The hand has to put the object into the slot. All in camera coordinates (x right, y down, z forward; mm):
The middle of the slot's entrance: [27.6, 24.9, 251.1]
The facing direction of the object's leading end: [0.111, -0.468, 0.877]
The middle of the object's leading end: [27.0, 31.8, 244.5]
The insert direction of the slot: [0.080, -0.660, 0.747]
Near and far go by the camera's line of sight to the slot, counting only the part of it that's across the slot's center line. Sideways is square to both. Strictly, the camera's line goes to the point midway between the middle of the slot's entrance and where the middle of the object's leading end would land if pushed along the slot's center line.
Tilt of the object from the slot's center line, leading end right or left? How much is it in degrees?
Right, 1 degree

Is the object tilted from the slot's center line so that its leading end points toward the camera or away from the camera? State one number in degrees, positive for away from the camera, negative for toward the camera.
13

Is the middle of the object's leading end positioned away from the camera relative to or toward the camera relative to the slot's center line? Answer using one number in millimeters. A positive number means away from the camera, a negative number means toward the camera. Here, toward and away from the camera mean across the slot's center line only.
1
